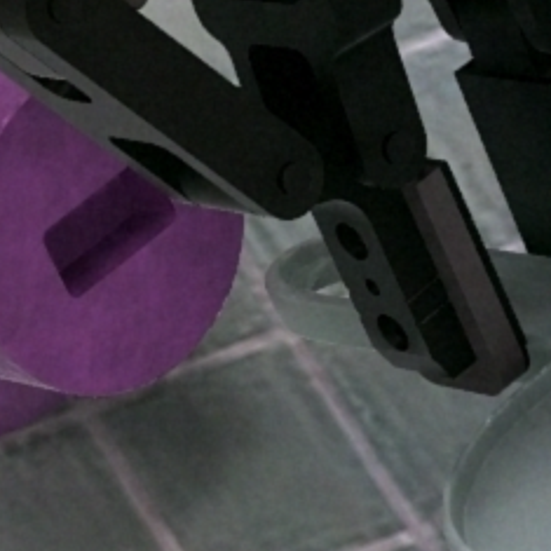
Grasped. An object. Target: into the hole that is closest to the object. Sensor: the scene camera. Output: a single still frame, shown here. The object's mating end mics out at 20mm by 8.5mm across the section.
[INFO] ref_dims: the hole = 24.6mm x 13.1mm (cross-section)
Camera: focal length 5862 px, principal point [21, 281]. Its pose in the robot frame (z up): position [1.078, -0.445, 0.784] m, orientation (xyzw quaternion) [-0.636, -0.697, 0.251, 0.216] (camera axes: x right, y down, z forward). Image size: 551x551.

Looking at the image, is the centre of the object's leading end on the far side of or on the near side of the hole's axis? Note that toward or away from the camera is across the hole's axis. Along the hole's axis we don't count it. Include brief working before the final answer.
Leading end at [288, 273], hole at [110, 226]
Gap along the axis ≈ 34.6 mm
Pushed straight in, it lands at [157, 250]
Its miss has a component of 50.7 px to the far side
Scale that way ≈ 4.96 px/mm
Offset = 50.7 / 4.96 = 10.2 mm
=> far side

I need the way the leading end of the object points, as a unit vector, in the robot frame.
[-0.53, -0.64, -0.55]

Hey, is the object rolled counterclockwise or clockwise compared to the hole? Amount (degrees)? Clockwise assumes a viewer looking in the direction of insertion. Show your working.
Across its leading end, its midline runs from [278, 251] to [298, 296]
Matched to the hole, that would run from [278, 251] to [298, 295]
So it's rolled about 1° clockwise
=> clockwise, 1 deg

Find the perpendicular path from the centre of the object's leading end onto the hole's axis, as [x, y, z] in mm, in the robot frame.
[1.5, -7.5, 7.2]

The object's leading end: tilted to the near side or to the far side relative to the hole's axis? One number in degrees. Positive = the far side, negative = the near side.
0
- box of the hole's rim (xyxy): [39, 151, 179, 302]
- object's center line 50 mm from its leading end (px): [493, 312]
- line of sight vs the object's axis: 39 deg
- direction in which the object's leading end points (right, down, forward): [-0.58, -0.12, 0.81]
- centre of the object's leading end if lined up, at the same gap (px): [240, 249]
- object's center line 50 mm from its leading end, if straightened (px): [492, 309]
